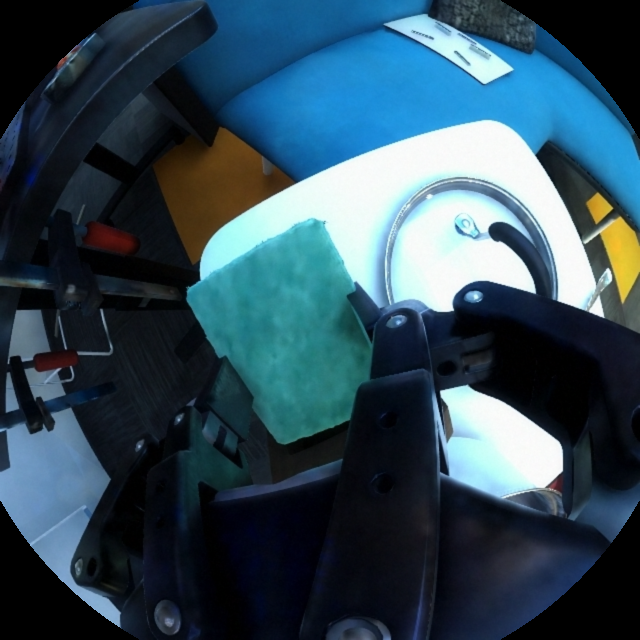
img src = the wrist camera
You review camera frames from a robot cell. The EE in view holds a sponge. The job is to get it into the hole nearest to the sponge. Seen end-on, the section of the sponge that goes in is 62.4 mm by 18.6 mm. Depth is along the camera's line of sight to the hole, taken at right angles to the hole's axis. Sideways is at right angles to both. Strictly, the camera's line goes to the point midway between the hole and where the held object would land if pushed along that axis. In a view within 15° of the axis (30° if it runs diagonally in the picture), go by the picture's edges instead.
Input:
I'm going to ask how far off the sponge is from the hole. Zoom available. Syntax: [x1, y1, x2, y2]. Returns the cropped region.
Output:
[90, 140, 480, 530]
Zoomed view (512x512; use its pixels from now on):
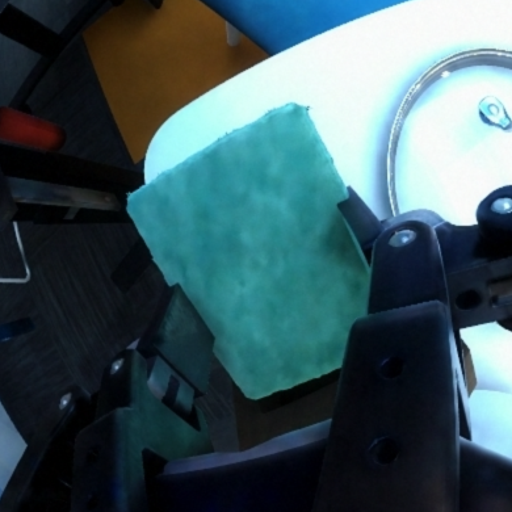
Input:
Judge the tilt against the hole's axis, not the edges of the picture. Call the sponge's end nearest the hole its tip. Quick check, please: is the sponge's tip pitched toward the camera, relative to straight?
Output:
Yes
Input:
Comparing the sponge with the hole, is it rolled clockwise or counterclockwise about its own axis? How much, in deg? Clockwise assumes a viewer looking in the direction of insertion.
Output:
3 degrees clockwise
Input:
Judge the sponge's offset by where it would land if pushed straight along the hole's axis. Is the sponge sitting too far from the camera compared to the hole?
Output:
No
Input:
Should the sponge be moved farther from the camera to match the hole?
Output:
Yes
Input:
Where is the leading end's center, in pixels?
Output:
(327, 363)
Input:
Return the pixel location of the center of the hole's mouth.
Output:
(328, 361)
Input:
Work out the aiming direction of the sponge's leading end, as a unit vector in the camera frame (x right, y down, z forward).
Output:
[0.45, 0.87, 0.22]
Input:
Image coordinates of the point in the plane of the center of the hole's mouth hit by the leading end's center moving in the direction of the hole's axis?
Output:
(332, 368)
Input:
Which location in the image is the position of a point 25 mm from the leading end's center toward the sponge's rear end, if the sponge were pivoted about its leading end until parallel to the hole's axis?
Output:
(291, 327)
